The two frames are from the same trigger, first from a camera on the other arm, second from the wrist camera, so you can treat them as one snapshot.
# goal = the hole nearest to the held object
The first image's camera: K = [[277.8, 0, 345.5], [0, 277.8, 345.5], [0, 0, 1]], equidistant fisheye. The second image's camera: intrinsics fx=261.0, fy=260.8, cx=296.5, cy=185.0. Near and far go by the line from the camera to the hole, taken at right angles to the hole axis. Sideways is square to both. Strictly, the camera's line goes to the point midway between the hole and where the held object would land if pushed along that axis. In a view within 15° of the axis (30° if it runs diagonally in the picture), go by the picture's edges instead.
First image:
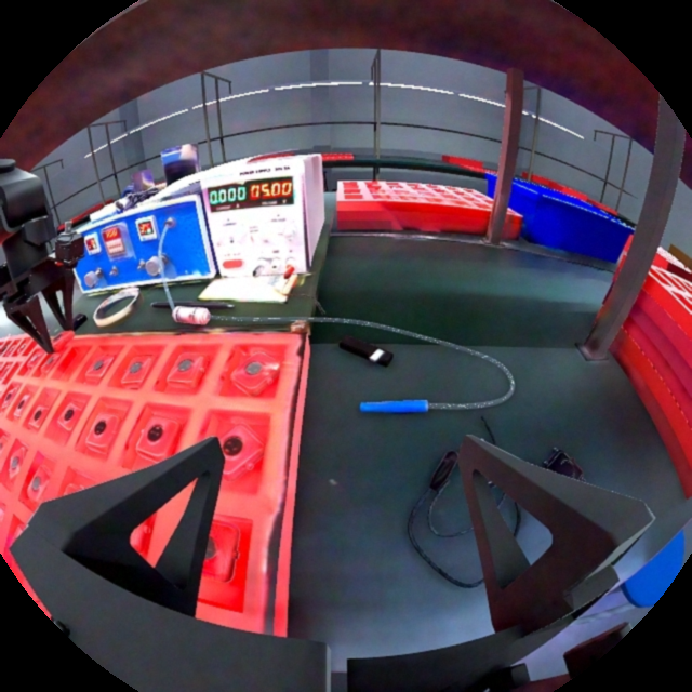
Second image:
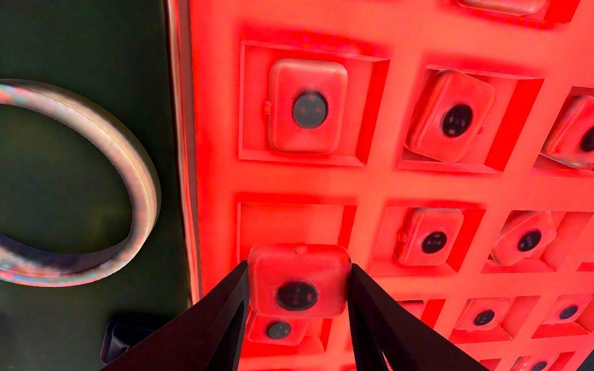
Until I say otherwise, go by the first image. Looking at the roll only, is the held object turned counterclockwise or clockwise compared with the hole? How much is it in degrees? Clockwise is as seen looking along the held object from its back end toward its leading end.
counterclockwise, 4.6 degrees
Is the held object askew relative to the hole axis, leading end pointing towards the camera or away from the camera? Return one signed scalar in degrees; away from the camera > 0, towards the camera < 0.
-4.3
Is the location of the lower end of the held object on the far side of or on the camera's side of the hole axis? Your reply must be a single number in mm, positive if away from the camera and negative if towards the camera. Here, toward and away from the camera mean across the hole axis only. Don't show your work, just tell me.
-3.4
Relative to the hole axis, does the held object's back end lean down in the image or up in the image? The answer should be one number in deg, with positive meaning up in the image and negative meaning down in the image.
7.6
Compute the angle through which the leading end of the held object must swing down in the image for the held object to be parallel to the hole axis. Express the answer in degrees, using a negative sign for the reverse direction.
-7.6
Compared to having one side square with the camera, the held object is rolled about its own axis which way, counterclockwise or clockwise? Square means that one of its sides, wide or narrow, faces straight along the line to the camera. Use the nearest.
counterclockwise
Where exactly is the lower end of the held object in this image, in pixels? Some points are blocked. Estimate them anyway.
[60, 344]
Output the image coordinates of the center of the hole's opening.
[69, 362]
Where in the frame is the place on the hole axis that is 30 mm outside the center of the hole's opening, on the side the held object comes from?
[57, 345]
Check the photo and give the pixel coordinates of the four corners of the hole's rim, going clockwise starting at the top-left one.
[72, 347], [90, 346], [66, 381], [49, 379]
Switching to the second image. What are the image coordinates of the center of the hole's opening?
[294, 242]
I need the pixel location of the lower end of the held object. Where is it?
[298, 274]
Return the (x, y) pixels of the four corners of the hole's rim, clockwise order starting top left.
[237, 201], [357, 205], [341, 276], [235, 278]
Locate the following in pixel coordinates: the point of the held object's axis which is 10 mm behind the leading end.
[298, 293]
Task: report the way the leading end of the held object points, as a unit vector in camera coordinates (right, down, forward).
[0.02, -0.41, 0.91]
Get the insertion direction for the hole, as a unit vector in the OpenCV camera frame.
[-0.14, -0.41, 0.90]
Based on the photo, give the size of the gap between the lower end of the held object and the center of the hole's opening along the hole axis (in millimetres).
29.2 mm
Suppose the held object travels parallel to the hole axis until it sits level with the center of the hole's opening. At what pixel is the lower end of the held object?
[290, 235]
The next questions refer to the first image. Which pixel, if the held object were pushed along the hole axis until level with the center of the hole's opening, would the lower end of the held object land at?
[72, 361]
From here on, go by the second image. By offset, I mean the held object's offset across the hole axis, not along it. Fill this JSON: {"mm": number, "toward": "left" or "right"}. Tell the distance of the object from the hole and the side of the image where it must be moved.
{"mm": 1.3, "toward": "right"}
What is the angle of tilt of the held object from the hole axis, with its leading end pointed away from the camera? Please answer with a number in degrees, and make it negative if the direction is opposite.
1.5
